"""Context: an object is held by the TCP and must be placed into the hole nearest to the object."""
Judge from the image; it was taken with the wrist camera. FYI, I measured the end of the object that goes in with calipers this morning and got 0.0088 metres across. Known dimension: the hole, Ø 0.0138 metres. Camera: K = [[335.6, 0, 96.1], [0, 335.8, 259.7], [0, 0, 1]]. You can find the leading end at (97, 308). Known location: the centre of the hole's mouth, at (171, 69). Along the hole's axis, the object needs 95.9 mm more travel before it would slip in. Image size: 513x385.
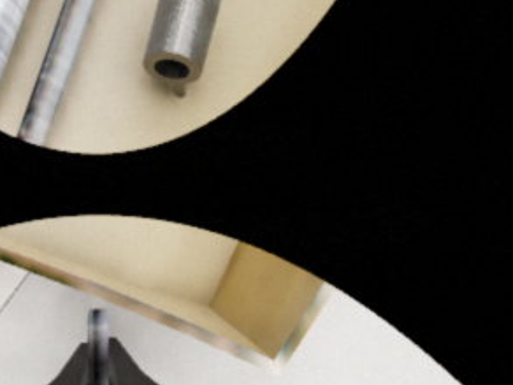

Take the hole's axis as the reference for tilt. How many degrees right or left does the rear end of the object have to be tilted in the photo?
15° left.
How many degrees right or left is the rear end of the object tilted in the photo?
15° right.
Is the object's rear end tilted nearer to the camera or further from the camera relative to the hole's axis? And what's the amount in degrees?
nearer, 3°
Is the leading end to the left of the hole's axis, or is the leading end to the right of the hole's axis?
left
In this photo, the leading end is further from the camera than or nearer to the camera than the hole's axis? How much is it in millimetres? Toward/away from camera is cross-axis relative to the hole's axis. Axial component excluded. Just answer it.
nearer, 7.7 mm
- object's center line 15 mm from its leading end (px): (98, 347)
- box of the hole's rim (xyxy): [153, 59, 189, 78]
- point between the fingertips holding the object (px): (98, 353)
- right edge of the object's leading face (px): (107, 308)
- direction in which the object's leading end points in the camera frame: [-0.02, -1.00, -0.02]
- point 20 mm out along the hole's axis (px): (158, 121)
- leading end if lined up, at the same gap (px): (110, 307)
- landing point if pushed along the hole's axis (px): (161, 56)
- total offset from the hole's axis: 9.1 mm
